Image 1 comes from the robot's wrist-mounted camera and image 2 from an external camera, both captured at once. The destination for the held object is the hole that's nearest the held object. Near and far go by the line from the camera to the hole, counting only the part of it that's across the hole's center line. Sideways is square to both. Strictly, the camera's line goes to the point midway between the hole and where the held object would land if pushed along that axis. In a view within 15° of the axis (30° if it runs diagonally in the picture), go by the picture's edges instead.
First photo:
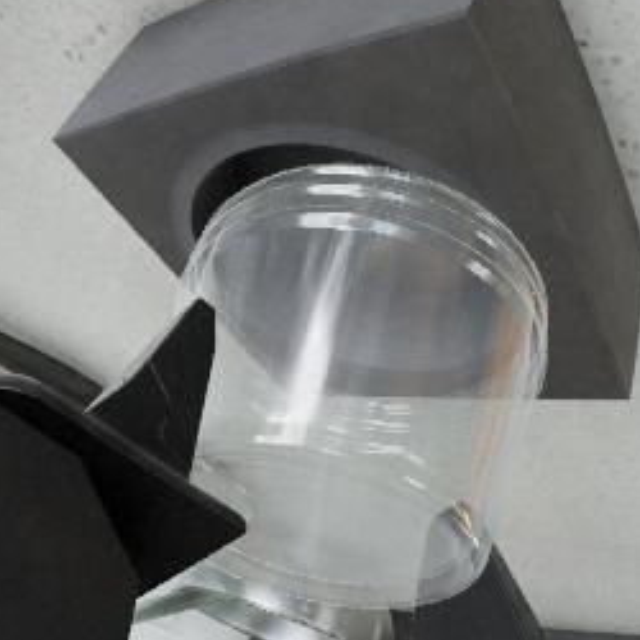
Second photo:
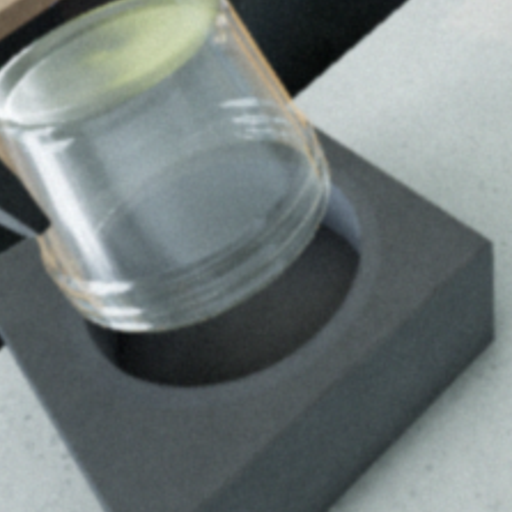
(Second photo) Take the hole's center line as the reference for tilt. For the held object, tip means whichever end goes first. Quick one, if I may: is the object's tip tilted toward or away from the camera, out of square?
Toward

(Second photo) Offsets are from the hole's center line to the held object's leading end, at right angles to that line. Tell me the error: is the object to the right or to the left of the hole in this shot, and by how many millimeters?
To the left, 2 millimeters

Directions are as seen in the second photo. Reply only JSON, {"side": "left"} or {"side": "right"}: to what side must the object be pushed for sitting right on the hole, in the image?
{"side": "right"}

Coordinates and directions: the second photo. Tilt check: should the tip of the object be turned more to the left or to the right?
left

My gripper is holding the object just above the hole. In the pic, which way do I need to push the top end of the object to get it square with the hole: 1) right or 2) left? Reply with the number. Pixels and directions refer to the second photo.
1

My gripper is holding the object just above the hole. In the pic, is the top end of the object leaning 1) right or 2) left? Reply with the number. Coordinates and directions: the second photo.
2

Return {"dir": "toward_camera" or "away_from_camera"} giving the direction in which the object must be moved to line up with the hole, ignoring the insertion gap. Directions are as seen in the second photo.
{"dir": "toward_camera"}

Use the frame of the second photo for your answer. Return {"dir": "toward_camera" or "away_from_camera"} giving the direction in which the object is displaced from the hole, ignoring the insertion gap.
{"dir": "away_from_camera"}
